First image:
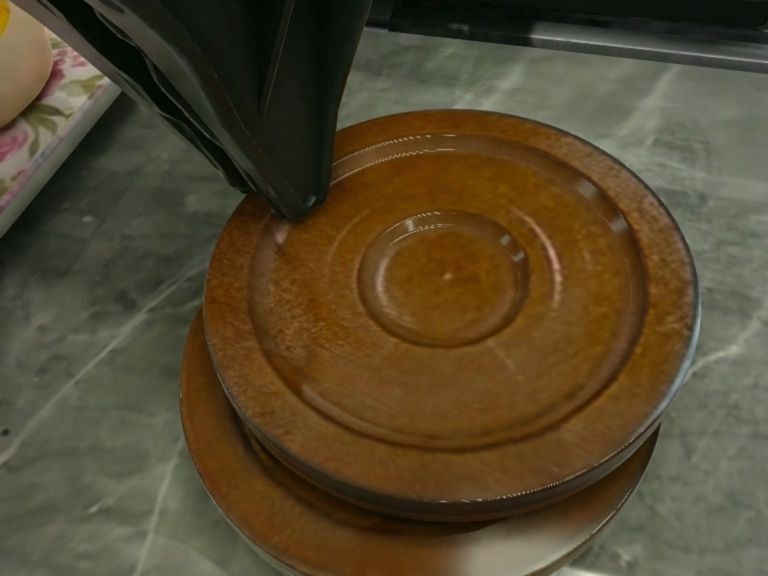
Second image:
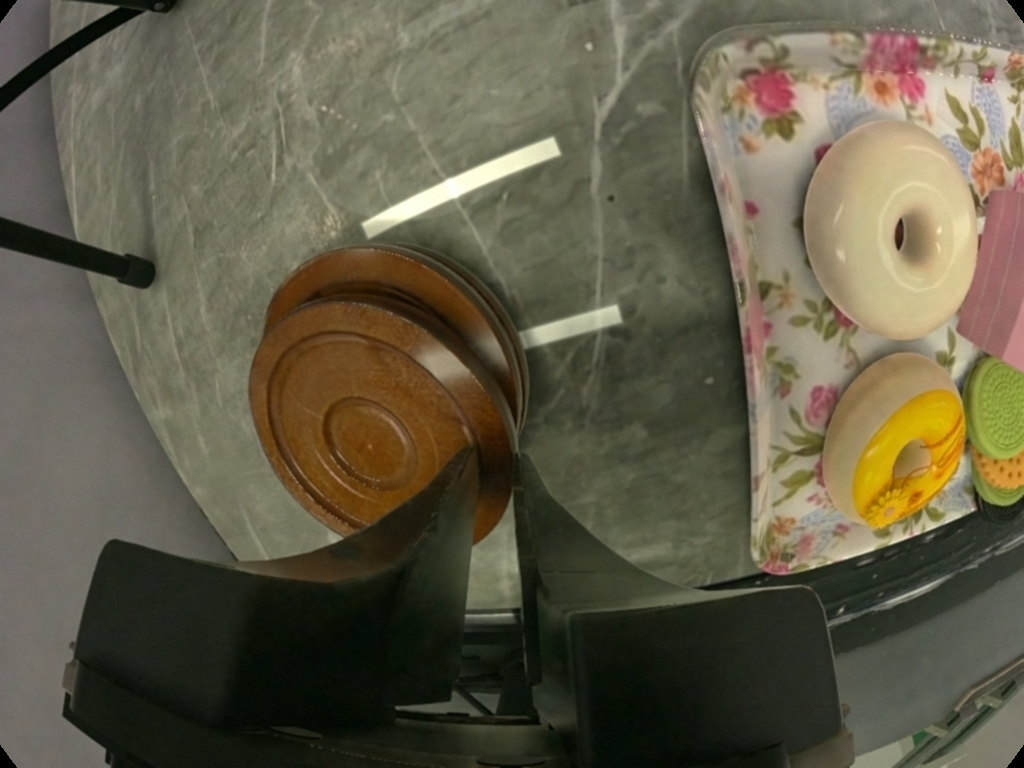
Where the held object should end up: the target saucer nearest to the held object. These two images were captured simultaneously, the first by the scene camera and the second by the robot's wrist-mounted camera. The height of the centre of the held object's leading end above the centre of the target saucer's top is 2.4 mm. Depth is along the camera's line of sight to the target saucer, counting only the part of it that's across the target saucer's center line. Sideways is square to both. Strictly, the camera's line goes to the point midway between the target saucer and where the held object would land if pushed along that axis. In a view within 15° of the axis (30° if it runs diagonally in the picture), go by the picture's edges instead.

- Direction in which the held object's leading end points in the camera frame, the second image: [0.20, -0.42, 0.89]
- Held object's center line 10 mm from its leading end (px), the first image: (444, 270)
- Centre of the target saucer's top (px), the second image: (370, 398)
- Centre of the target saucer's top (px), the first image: (416, 347)
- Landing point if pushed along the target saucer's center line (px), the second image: (379, 431)
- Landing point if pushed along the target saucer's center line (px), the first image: (444, 301)
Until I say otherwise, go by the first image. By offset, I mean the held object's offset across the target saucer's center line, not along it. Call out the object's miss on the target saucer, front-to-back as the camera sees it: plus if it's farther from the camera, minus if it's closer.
+12.8 mm
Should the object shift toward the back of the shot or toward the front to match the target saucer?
Toward the front
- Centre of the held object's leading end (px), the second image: (376, 435)
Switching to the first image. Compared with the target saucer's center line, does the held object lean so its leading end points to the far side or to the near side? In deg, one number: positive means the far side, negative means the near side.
0
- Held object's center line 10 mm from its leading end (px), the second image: (364, 448)
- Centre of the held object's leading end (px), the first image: (444, 296)
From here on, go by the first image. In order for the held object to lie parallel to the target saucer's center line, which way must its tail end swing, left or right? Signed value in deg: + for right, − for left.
0
